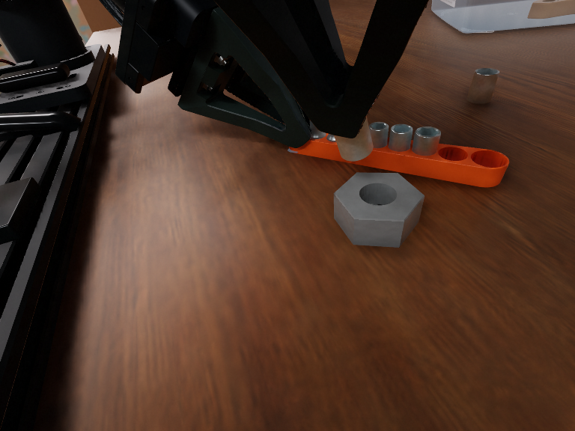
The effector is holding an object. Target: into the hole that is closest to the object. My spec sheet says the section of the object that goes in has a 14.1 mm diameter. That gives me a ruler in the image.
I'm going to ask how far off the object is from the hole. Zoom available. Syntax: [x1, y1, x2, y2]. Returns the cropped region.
[280, 110, 430, 260]
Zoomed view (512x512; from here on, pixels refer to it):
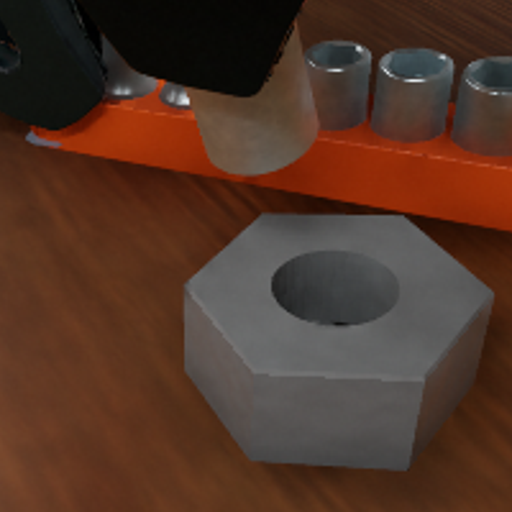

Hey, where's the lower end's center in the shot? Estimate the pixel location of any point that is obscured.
x=262, y=139

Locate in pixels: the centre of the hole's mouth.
x=334, y=286

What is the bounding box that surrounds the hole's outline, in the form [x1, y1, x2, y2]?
[271, 250, 399, 326]

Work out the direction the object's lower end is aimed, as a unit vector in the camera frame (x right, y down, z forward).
[0.36, 0.60, 0.71]

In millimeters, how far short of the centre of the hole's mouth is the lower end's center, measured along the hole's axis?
19.1 mm

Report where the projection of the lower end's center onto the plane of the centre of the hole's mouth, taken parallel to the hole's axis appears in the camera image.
x=257, y=263

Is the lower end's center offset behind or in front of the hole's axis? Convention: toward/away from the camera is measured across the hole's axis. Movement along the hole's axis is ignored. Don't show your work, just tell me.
Behind

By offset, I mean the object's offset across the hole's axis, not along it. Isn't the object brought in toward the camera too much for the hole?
No

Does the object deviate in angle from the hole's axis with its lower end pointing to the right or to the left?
Right

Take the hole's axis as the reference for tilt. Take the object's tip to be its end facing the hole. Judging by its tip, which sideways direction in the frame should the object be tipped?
Left

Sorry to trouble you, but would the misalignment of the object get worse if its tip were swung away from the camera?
Yes

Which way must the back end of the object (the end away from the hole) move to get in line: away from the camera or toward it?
Away from the camera
